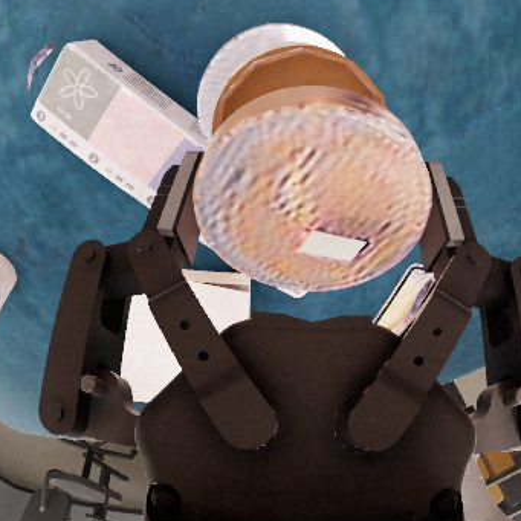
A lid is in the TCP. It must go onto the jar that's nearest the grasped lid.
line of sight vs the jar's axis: 20°
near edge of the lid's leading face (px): (270, 91)
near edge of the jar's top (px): (272, 55)
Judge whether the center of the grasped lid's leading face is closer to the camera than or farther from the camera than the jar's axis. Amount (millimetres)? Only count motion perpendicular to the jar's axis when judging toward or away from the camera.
farther, 11.9 mm
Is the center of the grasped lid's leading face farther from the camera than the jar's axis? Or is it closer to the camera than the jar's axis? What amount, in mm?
farther, 11.9 mm
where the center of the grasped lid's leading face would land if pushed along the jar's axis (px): (305, 171)
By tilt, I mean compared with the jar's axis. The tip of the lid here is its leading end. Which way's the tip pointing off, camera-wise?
Toward the camera.
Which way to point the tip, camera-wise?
Away from the camera.
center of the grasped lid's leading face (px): (312, 192)
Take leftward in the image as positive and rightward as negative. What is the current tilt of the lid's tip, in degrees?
-11°
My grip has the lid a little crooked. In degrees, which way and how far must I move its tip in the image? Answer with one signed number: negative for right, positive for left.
11°
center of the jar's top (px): (304, 143)
